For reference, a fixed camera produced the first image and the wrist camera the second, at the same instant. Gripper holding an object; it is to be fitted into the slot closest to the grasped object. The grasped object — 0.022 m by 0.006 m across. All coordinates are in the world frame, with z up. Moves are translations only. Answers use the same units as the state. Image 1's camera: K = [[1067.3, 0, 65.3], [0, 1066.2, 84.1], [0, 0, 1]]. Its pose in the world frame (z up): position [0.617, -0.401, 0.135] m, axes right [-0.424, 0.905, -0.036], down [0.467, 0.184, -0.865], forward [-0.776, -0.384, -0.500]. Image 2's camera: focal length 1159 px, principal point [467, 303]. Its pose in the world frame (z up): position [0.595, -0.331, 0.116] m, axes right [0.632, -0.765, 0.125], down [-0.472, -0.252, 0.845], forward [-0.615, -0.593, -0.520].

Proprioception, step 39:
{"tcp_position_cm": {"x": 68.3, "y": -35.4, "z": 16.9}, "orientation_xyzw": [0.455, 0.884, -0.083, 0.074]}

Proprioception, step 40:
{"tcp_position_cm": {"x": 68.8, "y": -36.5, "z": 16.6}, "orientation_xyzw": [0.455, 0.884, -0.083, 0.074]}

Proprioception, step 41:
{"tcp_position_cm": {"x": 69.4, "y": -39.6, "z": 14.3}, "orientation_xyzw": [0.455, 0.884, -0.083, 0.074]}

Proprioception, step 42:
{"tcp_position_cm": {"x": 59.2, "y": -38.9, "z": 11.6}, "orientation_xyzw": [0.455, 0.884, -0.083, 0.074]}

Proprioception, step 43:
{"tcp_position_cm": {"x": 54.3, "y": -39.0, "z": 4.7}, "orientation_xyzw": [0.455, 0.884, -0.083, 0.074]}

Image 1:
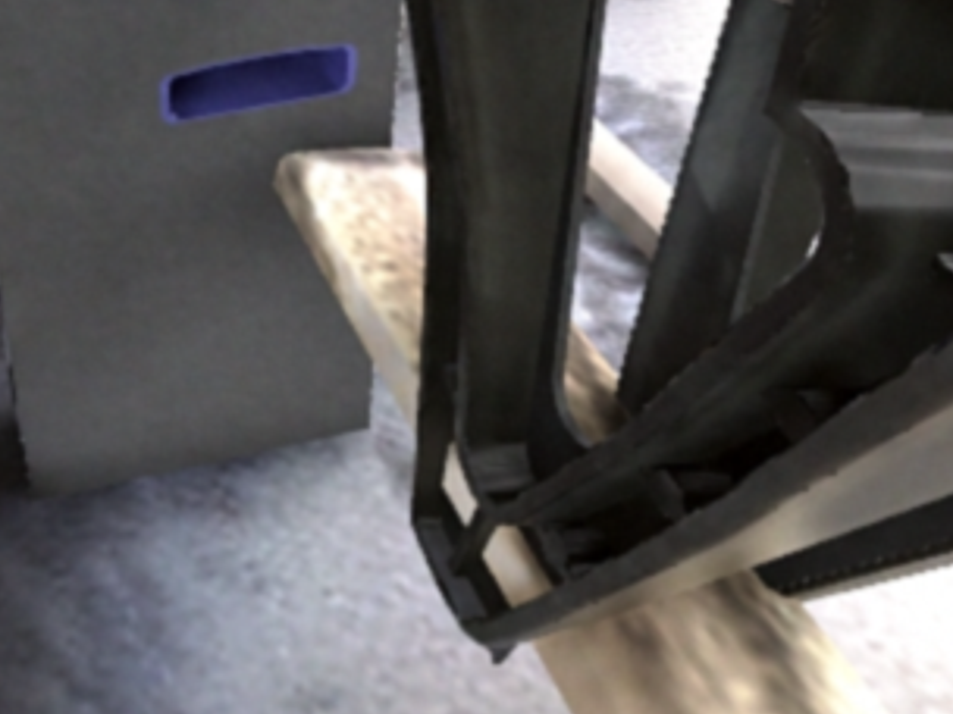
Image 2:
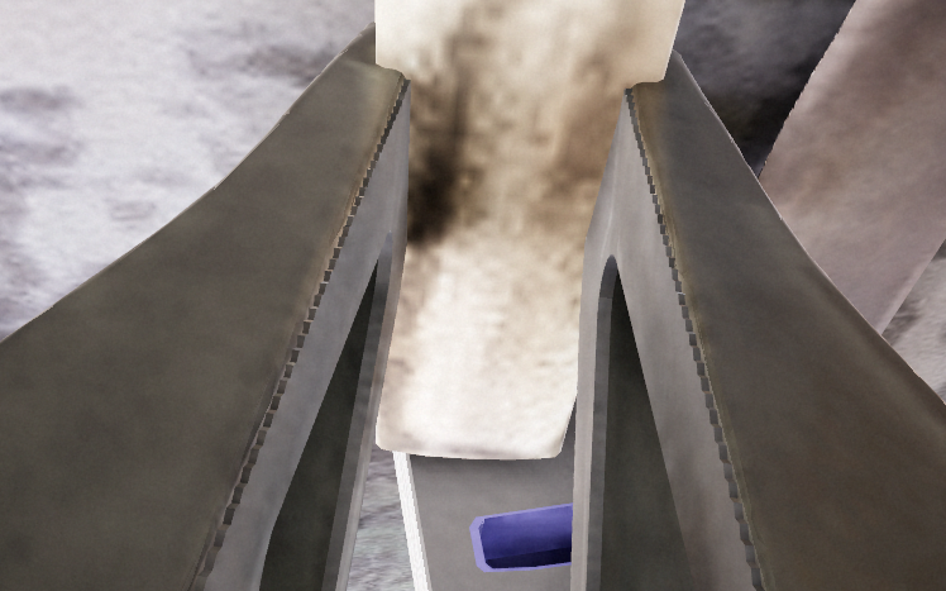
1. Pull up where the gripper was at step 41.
{"x": 69.4, "y": -39.6, "z": 14.3}
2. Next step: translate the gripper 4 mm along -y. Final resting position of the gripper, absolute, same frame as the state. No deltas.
{"x": 54.3, "y": -39.4, "z": 4.7}
